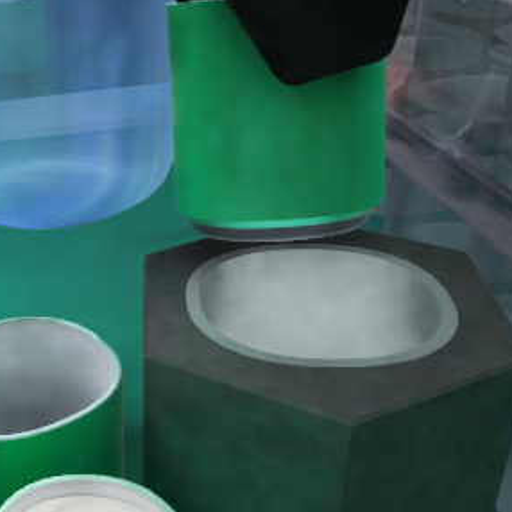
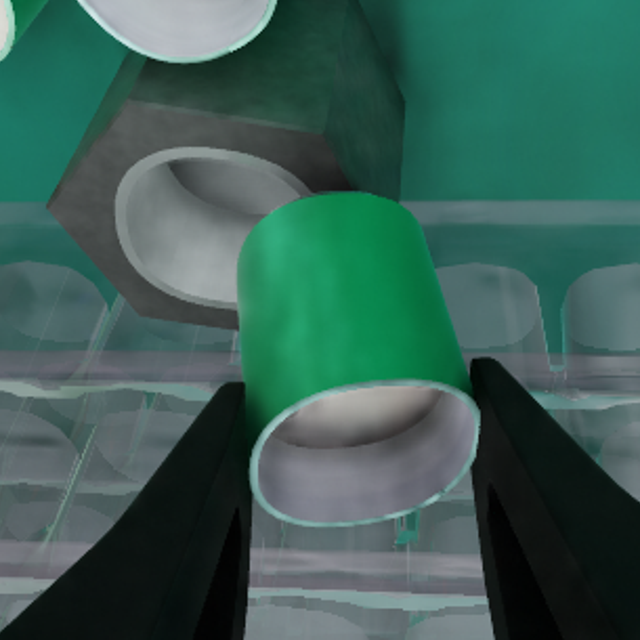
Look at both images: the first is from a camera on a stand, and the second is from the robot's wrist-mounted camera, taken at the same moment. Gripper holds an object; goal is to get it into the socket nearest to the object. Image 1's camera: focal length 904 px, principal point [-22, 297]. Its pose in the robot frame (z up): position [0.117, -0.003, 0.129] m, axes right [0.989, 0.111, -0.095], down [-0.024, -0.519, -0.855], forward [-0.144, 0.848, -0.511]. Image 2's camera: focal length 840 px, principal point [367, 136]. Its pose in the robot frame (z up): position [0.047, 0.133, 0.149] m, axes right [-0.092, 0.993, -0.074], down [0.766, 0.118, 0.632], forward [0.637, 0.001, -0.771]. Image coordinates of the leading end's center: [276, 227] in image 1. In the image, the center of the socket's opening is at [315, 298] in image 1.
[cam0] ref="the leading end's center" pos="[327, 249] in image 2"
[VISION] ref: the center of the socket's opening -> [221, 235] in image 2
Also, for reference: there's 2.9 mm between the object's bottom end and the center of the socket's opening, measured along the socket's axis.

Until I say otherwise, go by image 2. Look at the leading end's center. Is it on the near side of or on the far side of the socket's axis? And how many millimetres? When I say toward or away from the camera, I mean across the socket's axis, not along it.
Near side, 4.9 mm

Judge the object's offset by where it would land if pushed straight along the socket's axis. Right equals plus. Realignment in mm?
-16.6 mm

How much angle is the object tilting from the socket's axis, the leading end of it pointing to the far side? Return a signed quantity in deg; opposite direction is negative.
4.3

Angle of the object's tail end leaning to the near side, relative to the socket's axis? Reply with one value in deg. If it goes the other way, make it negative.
4.3

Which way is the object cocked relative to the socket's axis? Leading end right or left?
Left
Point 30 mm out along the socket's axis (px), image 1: [337, 96]
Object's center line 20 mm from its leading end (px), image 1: [274, 99]
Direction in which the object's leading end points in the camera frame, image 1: [0.11, 0.95, 0.29]
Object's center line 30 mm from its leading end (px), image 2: [360, 420]
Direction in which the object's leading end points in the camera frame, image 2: [-0.17, -0.61, 0.77]
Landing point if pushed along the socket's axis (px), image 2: [329, 236]
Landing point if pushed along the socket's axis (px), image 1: [275, 243]
